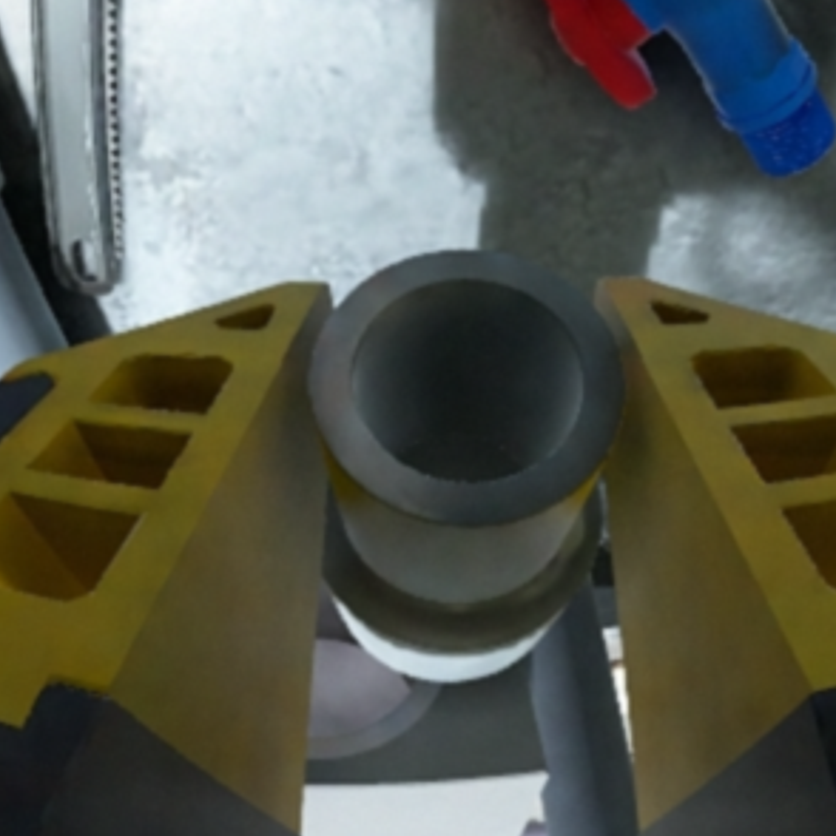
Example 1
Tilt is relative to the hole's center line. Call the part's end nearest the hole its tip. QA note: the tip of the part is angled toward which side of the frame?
Right

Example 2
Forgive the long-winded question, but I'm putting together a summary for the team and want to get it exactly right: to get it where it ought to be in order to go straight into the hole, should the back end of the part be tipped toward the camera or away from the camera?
Away

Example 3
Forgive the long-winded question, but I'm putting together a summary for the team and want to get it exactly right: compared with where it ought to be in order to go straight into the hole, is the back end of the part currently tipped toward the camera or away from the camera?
Toward

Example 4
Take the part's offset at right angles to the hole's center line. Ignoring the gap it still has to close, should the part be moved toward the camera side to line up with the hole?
Yes

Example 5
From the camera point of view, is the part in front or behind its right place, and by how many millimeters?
Behind, 9.3 mm

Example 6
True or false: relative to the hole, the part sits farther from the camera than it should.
True

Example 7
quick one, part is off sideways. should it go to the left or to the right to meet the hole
to the left

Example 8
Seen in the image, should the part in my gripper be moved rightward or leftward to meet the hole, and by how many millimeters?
Leftward, 25.0 mm

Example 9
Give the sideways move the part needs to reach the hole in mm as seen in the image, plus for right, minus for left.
-25.0 mm
